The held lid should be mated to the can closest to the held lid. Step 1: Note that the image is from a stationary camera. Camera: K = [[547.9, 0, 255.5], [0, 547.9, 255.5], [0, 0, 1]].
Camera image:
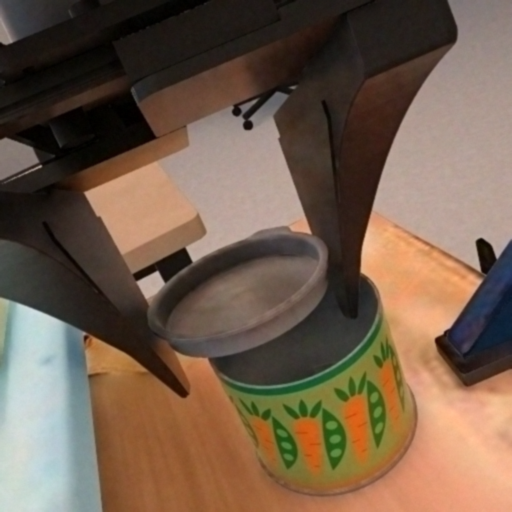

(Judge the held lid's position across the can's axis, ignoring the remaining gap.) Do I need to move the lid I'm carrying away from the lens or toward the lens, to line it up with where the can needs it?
I need to move it toward the lens.
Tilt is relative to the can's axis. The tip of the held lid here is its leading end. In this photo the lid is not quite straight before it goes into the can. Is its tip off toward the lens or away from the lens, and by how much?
Toward the lens, 6°
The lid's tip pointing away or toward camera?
toward
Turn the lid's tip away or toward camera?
away
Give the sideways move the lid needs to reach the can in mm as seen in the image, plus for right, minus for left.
+11.8 mm
